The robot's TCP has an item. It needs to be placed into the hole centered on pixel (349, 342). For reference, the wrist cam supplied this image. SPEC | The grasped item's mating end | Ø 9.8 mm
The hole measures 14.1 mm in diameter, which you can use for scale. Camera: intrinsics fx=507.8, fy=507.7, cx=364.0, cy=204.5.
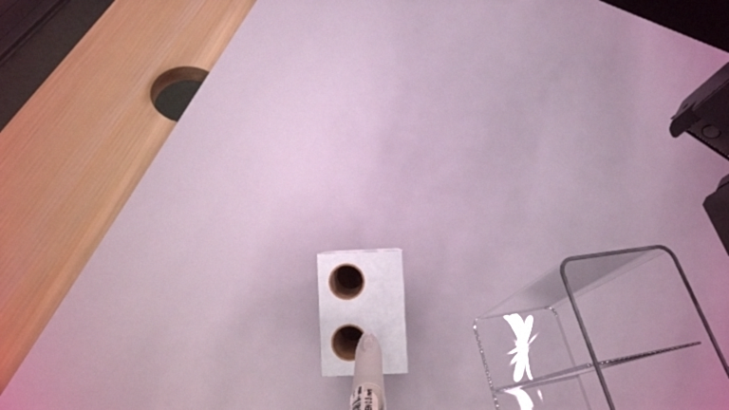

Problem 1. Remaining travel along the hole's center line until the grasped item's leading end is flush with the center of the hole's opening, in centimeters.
Unclear from nearly end-on: probably 0 to 2 cm. A look from the side would help.
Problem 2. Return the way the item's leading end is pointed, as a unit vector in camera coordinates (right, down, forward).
[0.01, -0.11, 0.99]
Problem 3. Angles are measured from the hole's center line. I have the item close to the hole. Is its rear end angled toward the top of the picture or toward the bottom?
Bottom
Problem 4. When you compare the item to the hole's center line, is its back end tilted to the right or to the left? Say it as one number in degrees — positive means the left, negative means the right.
0
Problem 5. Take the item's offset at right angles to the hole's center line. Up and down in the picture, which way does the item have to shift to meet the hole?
Down
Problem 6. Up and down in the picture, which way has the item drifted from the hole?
Up
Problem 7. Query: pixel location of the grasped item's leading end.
[369, 332]
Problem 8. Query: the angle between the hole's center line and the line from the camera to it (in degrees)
12
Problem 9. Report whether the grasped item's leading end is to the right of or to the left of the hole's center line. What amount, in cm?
0.9 cm right
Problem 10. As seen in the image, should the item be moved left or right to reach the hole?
Left
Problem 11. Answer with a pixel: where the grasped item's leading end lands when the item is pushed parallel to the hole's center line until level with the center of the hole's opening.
[369, 329]
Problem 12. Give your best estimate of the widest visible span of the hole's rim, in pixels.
34
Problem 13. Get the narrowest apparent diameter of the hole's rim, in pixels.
33
